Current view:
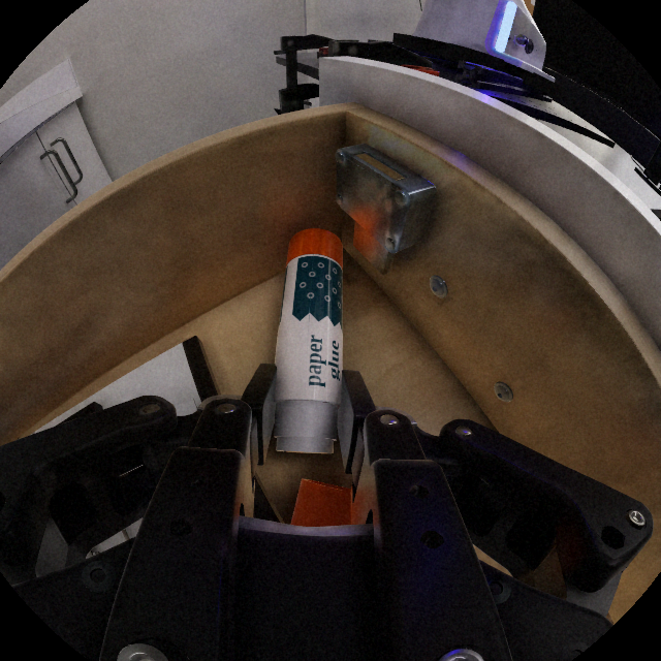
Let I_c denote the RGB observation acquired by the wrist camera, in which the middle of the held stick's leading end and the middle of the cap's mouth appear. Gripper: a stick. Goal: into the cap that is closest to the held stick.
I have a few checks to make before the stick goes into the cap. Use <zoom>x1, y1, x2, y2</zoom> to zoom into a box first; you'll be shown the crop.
<zoom>110, 220, 470, 580</zoom>
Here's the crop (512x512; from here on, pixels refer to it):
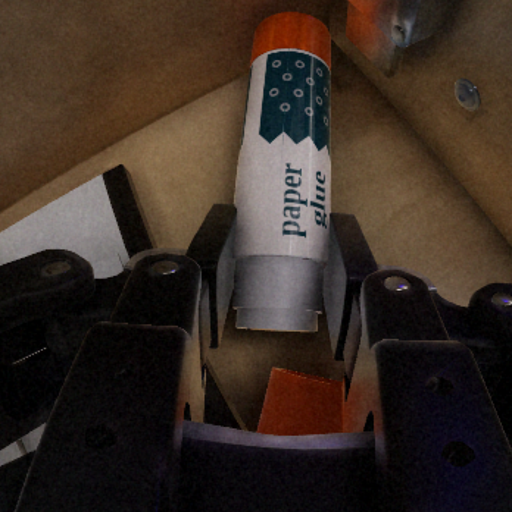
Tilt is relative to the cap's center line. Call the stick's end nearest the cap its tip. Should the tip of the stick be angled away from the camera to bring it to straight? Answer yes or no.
no
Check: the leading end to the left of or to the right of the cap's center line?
Left
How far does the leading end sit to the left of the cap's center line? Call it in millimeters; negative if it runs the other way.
15
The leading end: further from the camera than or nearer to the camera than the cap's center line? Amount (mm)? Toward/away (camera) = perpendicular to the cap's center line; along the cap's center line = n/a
Unclear from this view: probably between 13 mm nearer and 6 mm further. I'd look again from closer, or from another side.
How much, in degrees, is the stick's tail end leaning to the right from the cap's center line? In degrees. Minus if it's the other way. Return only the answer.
-13
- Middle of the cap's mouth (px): (326, 380)
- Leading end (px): (276, 330)
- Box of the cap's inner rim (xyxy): [279, 369, 374, 390]
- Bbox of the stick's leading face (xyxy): [235, 327, 317, 331]
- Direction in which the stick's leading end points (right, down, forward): [-0.02, 0.90, -0.44]
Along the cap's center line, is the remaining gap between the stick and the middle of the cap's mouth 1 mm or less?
No
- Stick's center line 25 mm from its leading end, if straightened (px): (301, 241)
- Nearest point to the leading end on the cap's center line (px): (335, 344)
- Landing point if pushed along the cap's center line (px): (266, 365)
